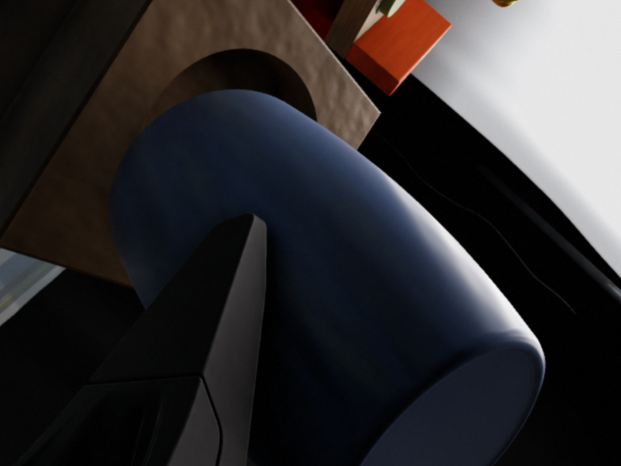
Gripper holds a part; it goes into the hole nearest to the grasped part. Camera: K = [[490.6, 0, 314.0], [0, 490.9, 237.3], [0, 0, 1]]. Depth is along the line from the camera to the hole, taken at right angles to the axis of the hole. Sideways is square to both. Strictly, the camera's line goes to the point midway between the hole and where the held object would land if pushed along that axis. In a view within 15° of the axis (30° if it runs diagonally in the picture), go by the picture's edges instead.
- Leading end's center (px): [228, 203]
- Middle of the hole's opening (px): [237, 160]
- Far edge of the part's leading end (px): [299, 248]
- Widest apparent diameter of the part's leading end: 231 px
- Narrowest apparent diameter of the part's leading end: 195 px
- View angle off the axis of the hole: 39°
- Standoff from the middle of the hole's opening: 15.4 mm
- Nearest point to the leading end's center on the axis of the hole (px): [262, 174]
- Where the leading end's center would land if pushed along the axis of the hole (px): [205, 186]
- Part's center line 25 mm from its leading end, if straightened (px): [272, 235]
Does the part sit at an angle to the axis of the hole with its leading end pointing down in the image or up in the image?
Up
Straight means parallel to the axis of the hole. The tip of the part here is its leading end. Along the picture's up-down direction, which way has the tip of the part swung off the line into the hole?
Upward
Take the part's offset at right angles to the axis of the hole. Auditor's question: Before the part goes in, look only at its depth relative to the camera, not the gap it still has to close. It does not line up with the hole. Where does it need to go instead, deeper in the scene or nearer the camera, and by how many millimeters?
Deeper in the scene, 5.6 mm
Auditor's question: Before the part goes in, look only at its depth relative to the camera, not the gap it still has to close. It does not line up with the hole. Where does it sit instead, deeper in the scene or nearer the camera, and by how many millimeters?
Nearer the camera, 5.6 mm
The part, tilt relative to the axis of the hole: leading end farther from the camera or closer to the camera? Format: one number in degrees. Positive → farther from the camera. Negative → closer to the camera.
+8
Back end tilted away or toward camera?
toward
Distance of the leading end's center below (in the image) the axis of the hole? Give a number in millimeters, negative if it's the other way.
+14.5
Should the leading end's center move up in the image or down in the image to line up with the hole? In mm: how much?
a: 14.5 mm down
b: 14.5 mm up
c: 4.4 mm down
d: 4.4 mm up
b
